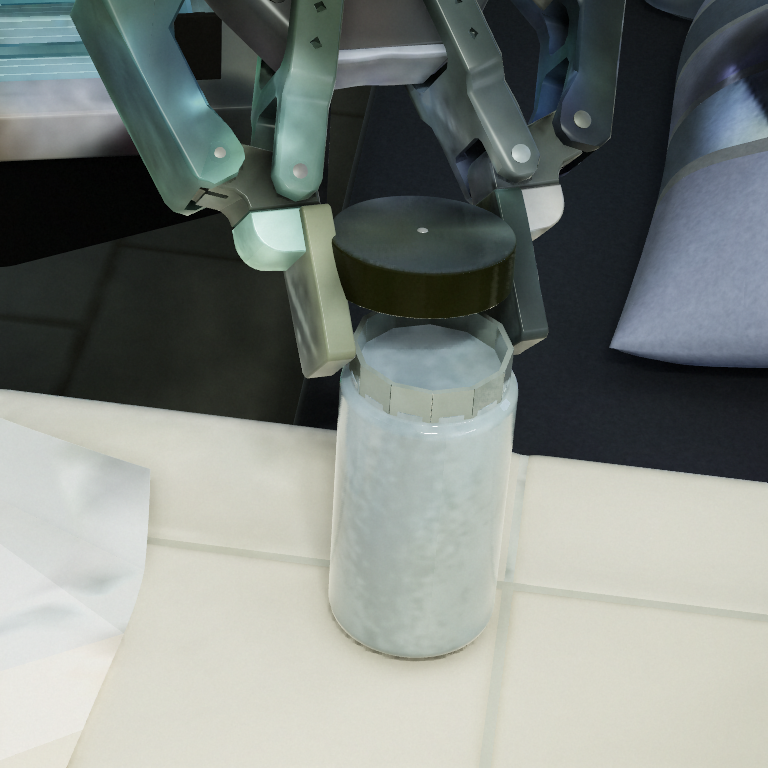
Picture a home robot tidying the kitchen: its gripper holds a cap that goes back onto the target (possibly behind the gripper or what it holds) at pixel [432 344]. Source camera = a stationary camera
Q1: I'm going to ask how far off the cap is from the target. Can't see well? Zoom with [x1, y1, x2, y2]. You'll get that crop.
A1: [260, 180, 610, 530]
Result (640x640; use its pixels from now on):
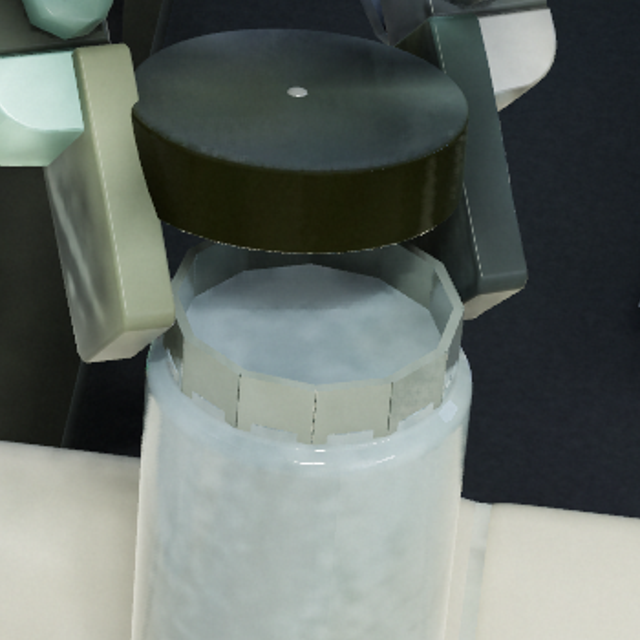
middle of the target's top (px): (316, 300)
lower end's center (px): (291, 180)
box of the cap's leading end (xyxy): [120, 110, 461, 255]
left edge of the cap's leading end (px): (120, 168)
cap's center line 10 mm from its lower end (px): (296, 109)
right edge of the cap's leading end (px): (462, 192)
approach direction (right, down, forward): [-0.06, 0.79, 0.61]
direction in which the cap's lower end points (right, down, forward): [-0.05, 0.89, 0.46]
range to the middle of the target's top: 54.4 cm
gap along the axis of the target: 12 mm
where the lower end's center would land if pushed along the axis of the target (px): (285, 252)
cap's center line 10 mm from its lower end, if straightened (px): (296, 116)
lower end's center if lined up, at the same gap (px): (322, 228)
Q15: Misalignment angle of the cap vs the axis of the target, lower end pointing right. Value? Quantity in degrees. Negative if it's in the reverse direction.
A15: 0.9
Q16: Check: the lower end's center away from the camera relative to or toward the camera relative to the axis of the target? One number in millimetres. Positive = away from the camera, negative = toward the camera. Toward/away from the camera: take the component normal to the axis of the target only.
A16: 10
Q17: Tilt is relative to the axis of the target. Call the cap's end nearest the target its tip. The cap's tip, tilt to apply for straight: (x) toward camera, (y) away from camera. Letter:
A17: y
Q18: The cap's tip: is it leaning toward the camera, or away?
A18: toward
